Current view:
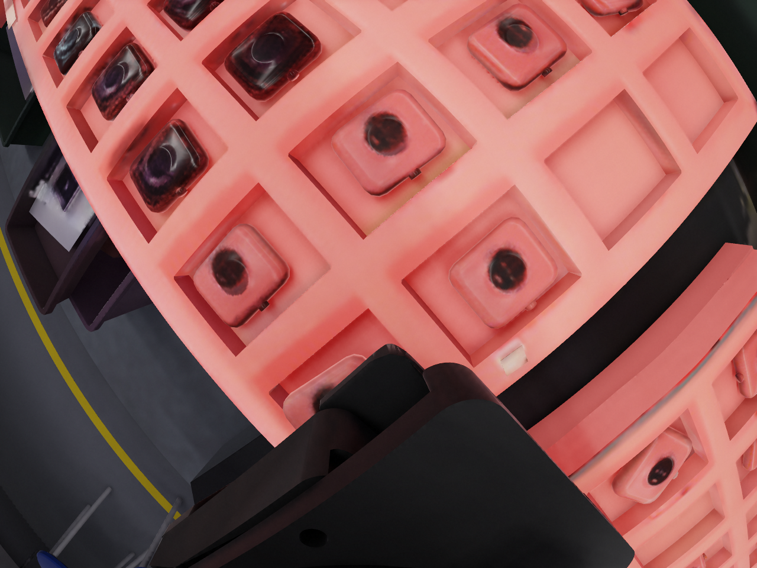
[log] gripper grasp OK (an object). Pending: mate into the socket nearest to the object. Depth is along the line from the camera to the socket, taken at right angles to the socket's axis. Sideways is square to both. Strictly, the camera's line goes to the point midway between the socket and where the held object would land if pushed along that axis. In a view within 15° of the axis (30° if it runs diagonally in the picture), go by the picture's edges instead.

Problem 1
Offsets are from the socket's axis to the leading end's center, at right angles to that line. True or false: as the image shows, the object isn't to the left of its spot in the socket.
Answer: False

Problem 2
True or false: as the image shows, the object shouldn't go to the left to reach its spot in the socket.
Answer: True

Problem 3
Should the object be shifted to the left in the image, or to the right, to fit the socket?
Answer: It should be shifted to the right.

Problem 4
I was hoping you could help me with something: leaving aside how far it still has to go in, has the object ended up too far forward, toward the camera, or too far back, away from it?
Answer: back

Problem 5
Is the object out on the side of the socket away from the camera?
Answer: Yes

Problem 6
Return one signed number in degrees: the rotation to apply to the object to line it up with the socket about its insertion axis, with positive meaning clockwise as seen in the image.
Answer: -6.4

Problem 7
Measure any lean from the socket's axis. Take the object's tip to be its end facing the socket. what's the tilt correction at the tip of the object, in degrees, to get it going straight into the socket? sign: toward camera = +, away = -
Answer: +5.0°

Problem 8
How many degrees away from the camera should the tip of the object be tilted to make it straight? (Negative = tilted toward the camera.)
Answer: -5.0°

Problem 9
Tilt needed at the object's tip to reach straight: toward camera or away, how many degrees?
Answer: Toward, 5.0°

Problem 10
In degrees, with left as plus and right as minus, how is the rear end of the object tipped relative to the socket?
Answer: -3.6°

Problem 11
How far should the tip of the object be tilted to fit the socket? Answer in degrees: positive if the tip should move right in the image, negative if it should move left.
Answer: +3.6°

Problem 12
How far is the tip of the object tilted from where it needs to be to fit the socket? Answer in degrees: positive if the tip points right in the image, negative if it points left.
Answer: -3.6°
